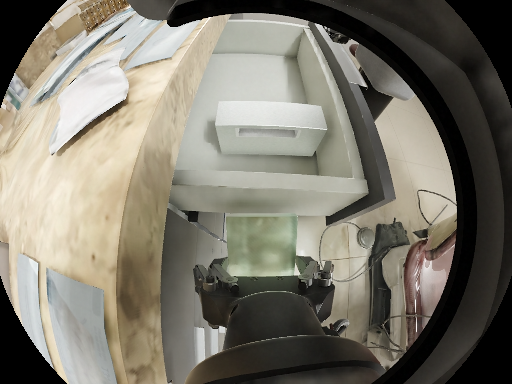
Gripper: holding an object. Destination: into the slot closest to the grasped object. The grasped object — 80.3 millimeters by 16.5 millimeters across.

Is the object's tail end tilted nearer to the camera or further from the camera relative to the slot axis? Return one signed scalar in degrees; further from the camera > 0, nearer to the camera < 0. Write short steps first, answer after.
If it were straight, the object would be seen about 78° from end-on
It's seen about 103° from end-on
Its tail end leans 103 - 78 = 25° further from the camera, so its leading end points nearer to the camera
Answer: 25

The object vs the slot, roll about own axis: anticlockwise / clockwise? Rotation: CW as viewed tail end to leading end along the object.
Anticlockwise

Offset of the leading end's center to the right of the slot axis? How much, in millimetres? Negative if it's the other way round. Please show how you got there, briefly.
Leading end at [261, 214], slot at [268, 132]
Gap along the axis ≈ 114.0 mm
Pushed straight in, it lands at [260, 132]
Its miss has a component of 8.0 px to the left
Scale that way ≈ 0.72 px/mm
Offset = 8.0 / 0.72 = 11.1 mm
Answer: -11.1
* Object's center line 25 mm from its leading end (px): [261, 235]
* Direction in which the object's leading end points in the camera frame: [-0.01, -0.99, -0.11]
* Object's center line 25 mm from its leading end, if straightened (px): [262, 236]
